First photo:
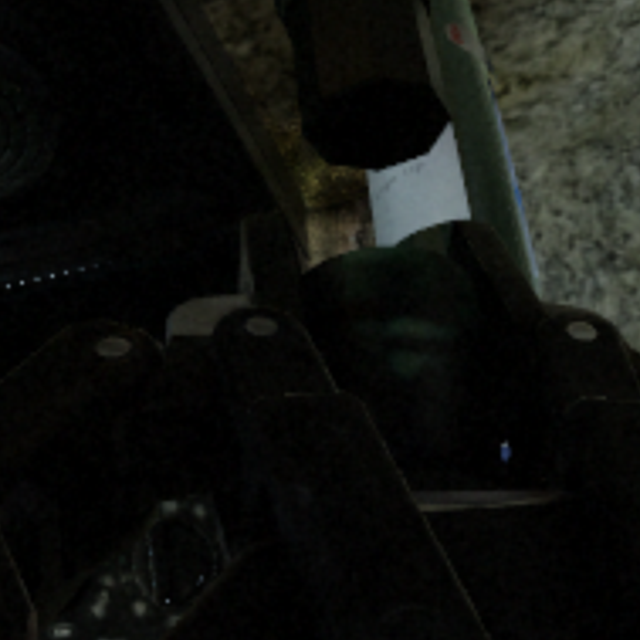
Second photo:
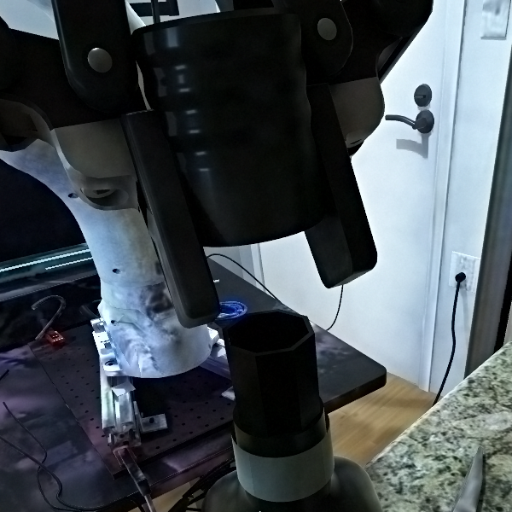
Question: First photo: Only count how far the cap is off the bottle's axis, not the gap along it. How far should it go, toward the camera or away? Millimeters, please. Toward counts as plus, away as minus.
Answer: +7.0 mm
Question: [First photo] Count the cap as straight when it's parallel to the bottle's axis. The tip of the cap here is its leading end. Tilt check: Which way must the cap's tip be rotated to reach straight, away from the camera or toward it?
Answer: The tip must be rotated 6.5° toward the camera.
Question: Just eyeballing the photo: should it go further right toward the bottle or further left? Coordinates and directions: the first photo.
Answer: It should go further right.
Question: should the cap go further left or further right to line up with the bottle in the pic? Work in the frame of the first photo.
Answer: further right
